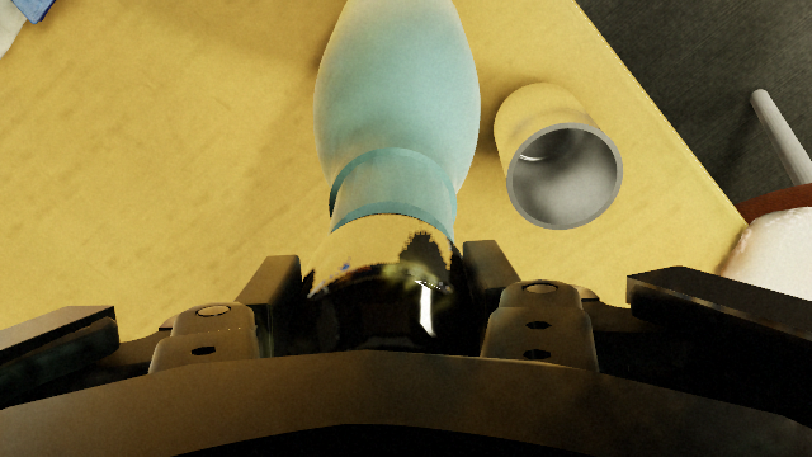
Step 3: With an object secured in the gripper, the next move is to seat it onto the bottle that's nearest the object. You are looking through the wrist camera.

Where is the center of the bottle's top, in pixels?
(389, 262)

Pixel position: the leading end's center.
(387, 289)

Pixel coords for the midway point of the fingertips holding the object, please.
(384, 294)

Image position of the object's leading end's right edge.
(467, 292)

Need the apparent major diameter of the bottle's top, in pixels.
133

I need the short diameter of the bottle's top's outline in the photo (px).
115

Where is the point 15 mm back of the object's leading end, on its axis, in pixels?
(385, 317)

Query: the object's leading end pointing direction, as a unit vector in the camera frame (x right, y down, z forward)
[0.00, -0.31, 0.95]

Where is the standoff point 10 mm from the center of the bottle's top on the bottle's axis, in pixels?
(388, 283)

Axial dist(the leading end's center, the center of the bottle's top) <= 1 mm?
No

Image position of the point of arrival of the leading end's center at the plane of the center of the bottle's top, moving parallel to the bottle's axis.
(389, 261)

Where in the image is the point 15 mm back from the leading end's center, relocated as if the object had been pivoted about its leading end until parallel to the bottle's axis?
(386, 327)

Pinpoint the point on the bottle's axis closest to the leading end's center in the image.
(388, 289)

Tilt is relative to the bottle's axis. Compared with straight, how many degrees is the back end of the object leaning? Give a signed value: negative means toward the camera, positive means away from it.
-9°

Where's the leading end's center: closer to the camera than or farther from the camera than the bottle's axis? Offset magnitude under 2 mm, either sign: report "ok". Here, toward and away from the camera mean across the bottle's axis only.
ok

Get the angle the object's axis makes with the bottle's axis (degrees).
9
